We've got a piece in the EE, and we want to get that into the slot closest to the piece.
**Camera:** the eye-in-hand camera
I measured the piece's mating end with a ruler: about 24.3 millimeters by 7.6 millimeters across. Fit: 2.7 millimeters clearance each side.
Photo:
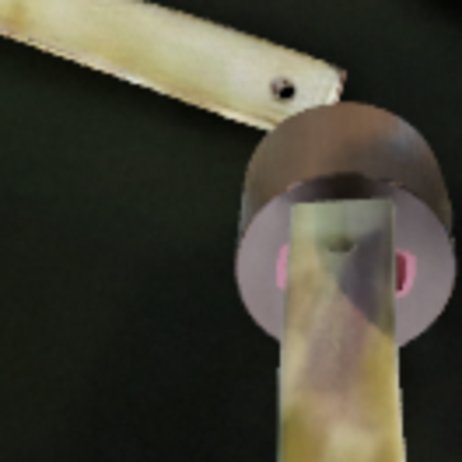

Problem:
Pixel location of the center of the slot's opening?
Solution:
(345, 271)
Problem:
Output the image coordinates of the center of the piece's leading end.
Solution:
(342, 209)
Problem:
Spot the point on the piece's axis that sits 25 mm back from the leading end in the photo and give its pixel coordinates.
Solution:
(343, 268)
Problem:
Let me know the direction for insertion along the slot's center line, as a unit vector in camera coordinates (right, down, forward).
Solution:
[-0.04, -0.52, 0.86]
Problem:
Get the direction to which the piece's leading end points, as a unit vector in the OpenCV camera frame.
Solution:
[-0.03, -0.51, 0.86]
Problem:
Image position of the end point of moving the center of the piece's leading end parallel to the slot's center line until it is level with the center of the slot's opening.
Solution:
(342, 198)
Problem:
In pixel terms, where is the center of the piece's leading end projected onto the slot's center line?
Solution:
(346, 283)
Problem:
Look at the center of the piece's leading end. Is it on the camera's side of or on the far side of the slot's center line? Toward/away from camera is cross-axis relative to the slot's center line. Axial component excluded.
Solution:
camera's side
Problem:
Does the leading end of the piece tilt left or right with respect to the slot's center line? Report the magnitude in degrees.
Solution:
0°
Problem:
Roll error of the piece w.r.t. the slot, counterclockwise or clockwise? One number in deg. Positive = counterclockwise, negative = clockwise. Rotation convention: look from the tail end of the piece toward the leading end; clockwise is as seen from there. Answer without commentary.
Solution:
+10
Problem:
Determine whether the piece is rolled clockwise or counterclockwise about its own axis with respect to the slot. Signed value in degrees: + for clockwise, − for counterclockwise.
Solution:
-10
